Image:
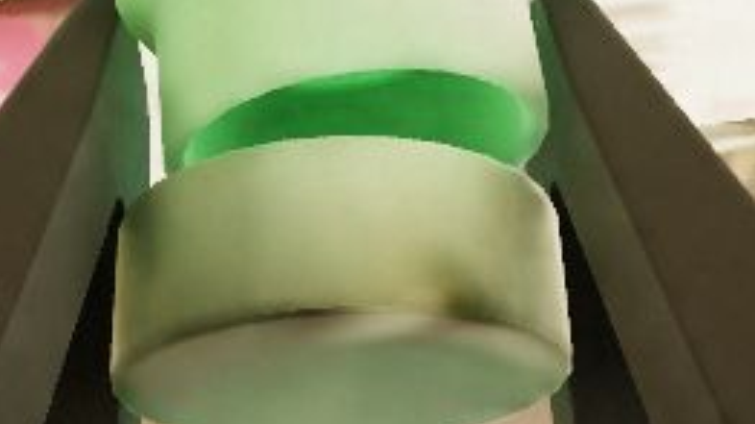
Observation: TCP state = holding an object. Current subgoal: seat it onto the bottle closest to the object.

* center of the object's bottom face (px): x=340, y=230
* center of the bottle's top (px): x=359, y=155
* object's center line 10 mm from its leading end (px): x=344, y=374
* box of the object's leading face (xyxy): [119, 132, 555, 305]
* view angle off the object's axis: 67°
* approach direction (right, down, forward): [-0.15, -0.86, 0.49]
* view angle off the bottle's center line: 65°
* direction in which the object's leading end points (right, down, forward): [-0.06, -0.86, 0.51]
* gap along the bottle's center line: 2 mm
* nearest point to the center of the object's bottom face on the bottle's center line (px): x=363, y=180
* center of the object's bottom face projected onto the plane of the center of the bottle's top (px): x=337, y=206
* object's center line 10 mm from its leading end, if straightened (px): x=357, y=373

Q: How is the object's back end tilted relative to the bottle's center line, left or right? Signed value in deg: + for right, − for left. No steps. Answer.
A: -5

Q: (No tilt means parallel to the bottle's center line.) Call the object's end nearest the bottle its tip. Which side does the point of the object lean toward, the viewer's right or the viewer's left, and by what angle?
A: The viewer's right, 5°

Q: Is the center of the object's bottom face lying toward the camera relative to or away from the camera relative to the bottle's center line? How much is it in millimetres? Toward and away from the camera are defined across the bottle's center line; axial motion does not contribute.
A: away, 8 mm

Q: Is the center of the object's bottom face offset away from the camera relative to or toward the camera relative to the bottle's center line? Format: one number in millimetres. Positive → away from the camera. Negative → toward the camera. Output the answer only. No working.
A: +8

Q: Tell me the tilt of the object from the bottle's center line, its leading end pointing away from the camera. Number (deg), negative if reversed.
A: +1

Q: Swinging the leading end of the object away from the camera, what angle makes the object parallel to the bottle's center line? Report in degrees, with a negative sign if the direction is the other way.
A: -1
